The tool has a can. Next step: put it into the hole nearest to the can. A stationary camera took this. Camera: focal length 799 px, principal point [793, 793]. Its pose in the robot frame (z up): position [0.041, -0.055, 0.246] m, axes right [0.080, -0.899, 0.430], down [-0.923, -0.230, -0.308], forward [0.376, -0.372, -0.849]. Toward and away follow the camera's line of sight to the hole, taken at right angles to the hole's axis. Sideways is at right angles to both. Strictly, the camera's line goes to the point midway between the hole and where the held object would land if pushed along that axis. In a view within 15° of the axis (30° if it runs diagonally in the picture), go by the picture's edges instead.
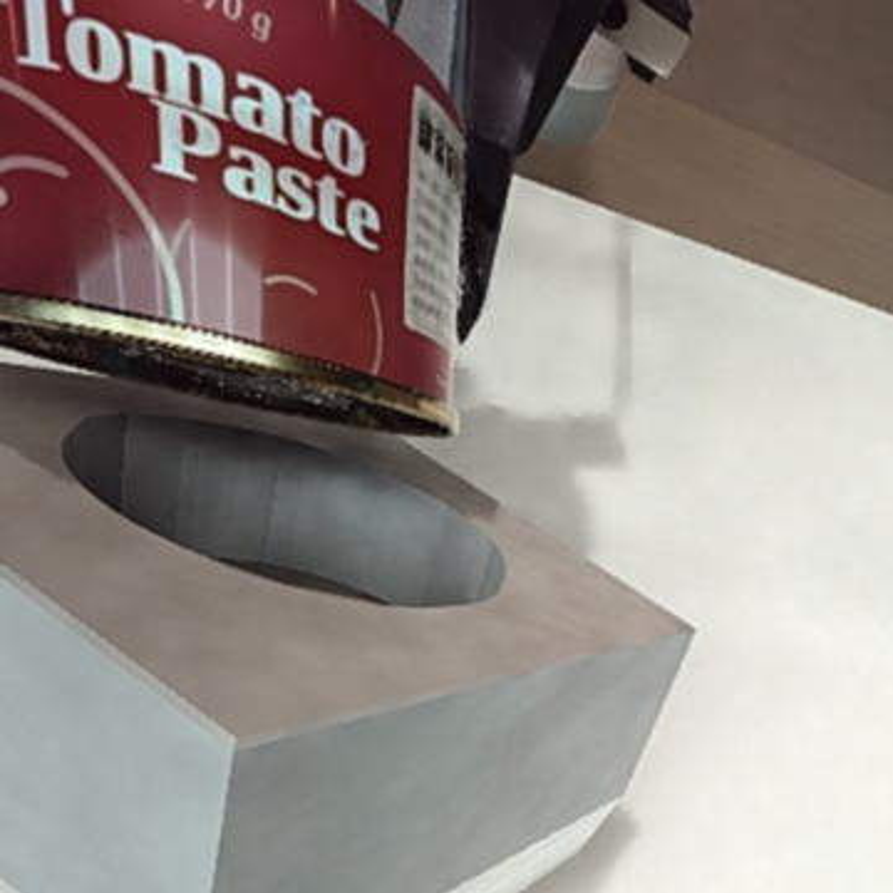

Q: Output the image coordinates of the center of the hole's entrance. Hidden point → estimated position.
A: [312, 507]
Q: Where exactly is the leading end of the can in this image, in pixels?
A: [233, 389]
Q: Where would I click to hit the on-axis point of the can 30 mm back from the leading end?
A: [227, 120]
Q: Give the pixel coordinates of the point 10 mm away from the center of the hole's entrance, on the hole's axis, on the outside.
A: [324, 442]
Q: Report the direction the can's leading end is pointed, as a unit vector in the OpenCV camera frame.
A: [-0.16, 0.95, 0.26]
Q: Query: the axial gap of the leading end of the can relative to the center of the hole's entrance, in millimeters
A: 13.9 mm
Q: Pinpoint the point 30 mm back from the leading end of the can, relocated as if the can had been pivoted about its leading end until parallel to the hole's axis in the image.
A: [266, 124]
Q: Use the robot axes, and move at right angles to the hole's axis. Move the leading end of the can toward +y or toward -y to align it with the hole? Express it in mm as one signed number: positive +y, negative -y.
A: -9.8
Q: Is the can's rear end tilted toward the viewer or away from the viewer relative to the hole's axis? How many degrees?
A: away, 21°
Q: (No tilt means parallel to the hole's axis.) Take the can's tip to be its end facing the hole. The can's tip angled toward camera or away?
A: toward
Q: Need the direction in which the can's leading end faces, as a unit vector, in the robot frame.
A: [-0.80, -0.17, -0.58]
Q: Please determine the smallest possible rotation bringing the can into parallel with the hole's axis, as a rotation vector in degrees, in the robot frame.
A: [10, -18, -8]
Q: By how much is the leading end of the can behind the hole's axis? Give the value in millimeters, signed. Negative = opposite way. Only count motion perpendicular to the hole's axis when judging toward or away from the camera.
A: -3.5
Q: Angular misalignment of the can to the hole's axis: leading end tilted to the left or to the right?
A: right
